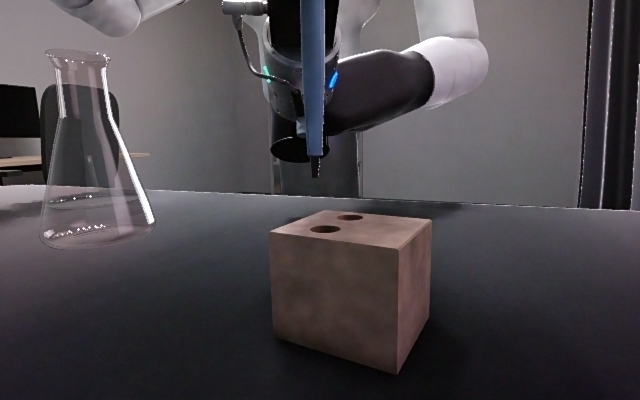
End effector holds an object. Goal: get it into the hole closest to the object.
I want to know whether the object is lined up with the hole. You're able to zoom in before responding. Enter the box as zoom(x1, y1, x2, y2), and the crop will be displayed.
zoom(240, 80, 430, 270)
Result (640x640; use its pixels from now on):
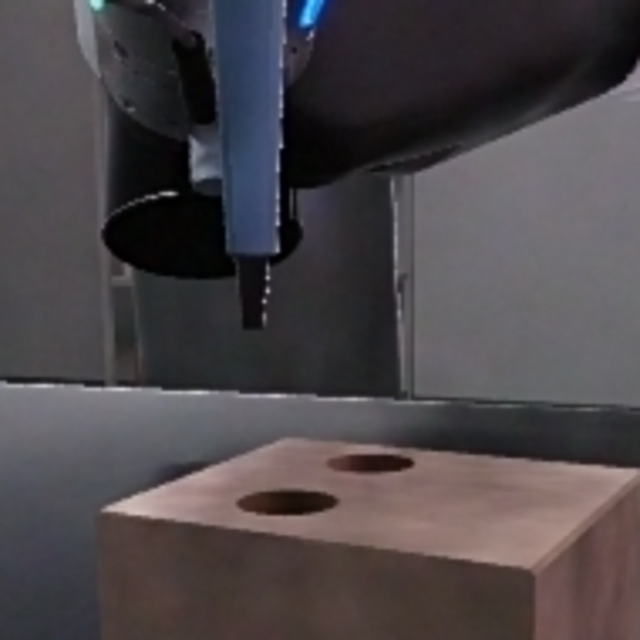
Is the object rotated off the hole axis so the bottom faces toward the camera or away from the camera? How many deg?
toward, 1.1°
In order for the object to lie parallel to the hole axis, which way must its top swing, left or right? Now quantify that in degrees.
left, 0.5°
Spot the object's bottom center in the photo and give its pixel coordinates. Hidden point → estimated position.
(253, 328)
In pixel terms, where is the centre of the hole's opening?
(287, 502)
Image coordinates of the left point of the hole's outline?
(235, 503)
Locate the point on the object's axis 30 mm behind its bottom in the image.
(248, 66)
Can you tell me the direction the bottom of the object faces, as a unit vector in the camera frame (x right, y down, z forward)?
[0.01, 0.99, 0.15]
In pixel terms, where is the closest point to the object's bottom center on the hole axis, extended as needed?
(283, 330)
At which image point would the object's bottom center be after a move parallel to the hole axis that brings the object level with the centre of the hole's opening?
(257, 497)
